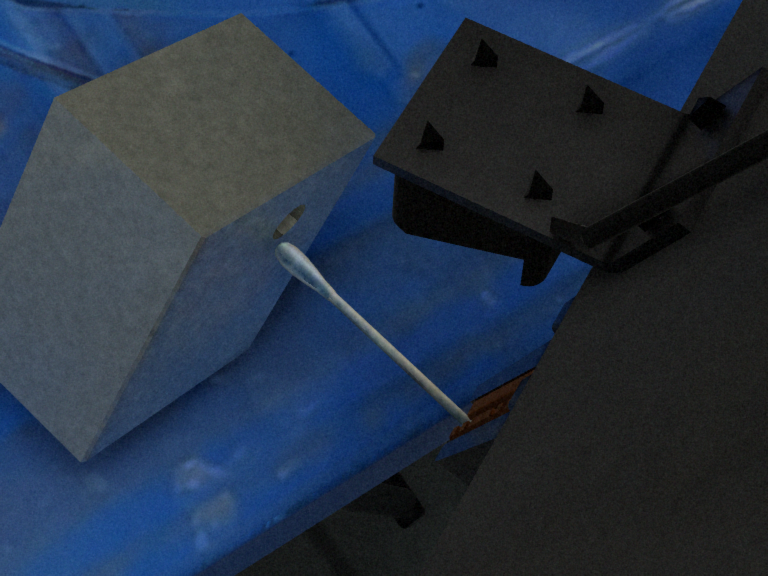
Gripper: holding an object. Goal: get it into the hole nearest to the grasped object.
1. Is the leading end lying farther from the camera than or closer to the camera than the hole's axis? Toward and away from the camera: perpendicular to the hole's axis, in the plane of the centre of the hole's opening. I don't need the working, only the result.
farther

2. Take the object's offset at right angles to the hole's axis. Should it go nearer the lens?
Yes

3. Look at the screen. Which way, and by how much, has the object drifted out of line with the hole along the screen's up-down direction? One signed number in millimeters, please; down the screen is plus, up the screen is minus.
+4.8 mm

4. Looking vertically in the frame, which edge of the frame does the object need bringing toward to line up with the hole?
The top edge

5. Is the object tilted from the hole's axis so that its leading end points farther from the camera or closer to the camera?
farther

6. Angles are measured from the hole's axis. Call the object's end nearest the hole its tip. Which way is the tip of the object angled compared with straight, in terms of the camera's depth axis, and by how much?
Away from the camera, 7°

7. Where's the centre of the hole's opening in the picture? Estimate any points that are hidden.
(288, 222)

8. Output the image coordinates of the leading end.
(278, 246)

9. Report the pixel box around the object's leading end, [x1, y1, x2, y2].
[271, 238, 285, 253]

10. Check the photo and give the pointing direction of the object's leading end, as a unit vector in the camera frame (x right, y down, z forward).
[-0.70, -0.64, 0.31]

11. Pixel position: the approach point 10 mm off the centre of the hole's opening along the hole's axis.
(326, 256)

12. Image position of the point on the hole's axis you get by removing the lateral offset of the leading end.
(293, 226)

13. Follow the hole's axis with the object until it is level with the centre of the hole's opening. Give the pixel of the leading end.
(273, 241)

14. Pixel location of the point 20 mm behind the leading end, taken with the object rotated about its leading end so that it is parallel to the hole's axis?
(352, 315)
